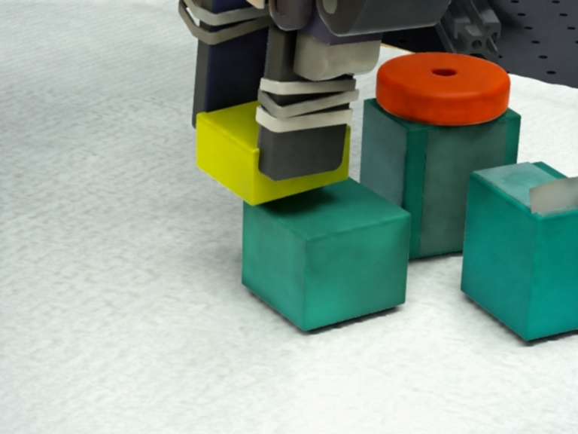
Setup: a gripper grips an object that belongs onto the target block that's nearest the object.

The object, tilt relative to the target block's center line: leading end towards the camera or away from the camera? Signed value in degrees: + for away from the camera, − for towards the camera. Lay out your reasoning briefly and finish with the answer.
If it were straight, the object would be seen about 68° from end-on
It's seen about 64° from end-on
Its top leans 68 - 64 = 4° towards the camera, so its leading end points away from the camera
So: 4
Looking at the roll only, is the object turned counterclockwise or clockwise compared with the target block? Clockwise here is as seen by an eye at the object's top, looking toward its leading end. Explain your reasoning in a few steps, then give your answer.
Across its leading end, its midline runs from x=222, y=186 to x=319, y=160
Matched to the target block, that would run from x=221, y=185 to x=320, y=161
So it's rolled about 2° counterclockwise
So: Counterclockwise
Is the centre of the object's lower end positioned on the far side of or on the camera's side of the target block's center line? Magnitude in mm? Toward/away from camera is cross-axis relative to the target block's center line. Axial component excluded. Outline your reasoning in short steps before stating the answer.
Leading end at x=271, y=173, target block at x=326, y=203
Gap along the axis ≈ 5.9 mm
Pushed straight on, it lands at x=271, y=194
Its miss has a component of 6.9 px away from the camera
Scale that way ≈ 1.55 px/mm
Offset = 6.9 / 1.55 = 4.5 mm
So: Far side, 4.5 mm
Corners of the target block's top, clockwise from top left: x=241, y=194, x=343, y=171, x=413, y=213, x=307, y=238
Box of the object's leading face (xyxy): [194, 142, 349, 207]
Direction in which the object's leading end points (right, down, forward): [-0.03, 0.89, 0.46]
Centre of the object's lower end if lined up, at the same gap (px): x=327, y=182
